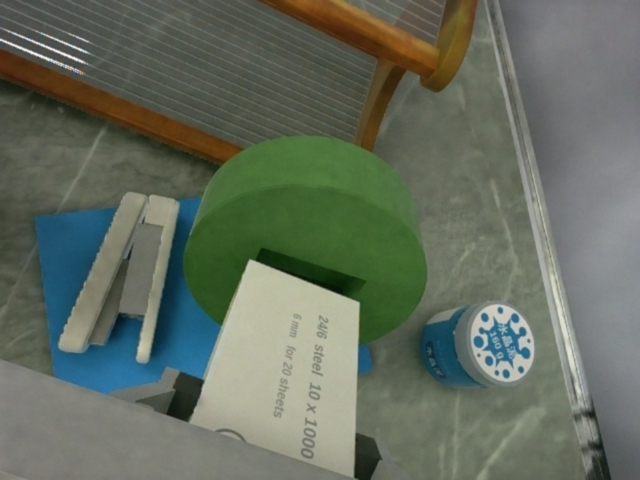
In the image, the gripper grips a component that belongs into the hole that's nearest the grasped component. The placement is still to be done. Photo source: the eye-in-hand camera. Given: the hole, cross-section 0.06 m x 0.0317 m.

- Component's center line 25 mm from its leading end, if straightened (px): (290, 342)

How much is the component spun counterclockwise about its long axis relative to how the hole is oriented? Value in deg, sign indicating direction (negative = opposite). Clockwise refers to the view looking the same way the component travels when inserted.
-0.1

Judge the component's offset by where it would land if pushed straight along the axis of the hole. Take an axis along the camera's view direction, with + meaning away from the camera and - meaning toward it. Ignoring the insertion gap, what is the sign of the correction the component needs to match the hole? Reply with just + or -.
+
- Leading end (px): (294, 301)

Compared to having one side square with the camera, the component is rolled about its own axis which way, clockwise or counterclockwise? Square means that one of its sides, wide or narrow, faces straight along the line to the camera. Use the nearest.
Clockwise

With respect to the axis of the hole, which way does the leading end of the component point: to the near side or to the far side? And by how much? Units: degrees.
Far side, 8.8°

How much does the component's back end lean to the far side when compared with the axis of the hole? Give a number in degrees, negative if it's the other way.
-8.8
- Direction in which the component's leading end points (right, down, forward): [0.09, -0.54, 0.83]
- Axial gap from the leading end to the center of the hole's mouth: 20 mm
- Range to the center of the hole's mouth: 26.5 cm
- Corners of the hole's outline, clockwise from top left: (261, 247), (367, 280), (342, 314), (243, 285)

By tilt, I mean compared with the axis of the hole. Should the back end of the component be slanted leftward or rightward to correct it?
It should be slanted rightward.

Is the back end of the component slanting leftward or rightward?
It slants leftward.
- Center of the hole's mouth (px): (304, 283)
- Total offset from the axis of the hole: 8 mm
